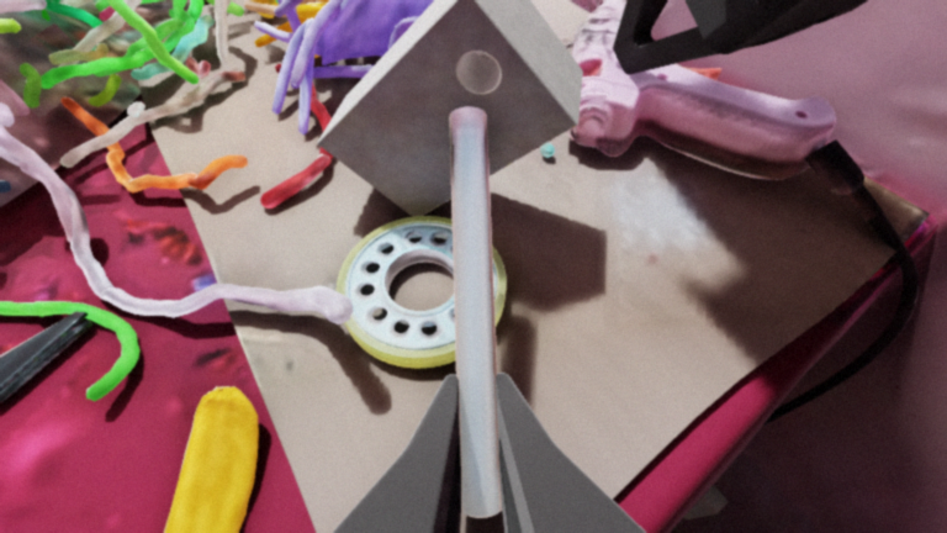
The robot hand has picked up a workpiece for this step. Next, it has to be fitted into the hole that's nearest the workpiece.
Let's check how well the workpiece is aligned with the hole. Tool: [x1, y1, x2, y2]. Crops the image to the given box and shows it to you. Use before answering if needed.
[280, 0, 550, 270]
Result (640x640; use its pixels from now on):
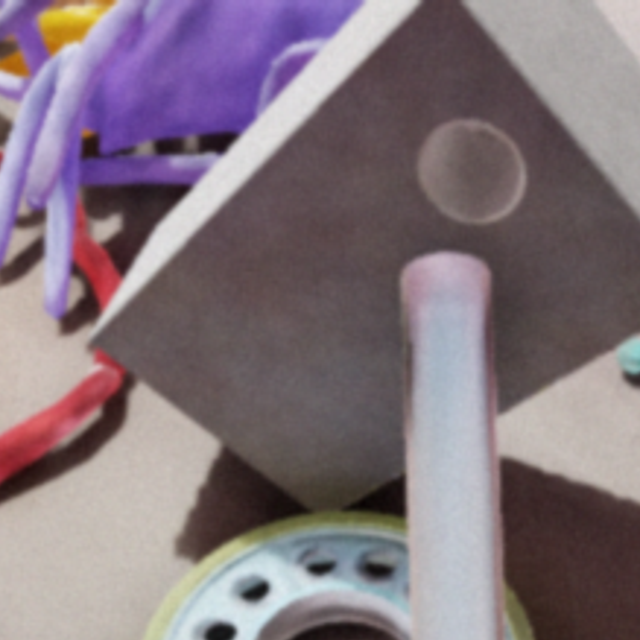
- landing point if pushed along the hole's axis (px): [468, 206]
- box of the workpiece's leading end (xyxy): [401, 252, 490, 297]
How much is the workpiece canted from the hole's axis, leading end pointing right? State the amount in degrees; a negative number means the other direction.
-19
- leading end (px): [445, 276]
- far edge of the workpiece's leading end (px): [433, 296]
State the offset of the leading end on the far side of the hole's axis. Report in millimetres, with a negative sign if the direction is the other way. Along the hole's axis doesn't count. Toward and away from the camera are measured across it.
4.2
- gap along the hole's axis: 13.7 mm
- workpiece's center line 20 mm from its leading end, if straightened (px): [406, 395]
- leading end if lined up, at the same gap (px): [447, 242]
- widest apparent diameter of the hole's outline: 101 px
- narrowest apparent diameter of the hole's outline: 90 px
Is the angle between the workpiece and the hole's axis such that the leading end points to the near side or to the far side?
near side
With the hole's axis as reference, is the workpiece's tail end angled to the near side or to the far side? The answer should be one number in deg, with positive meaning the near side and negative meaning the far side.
-22
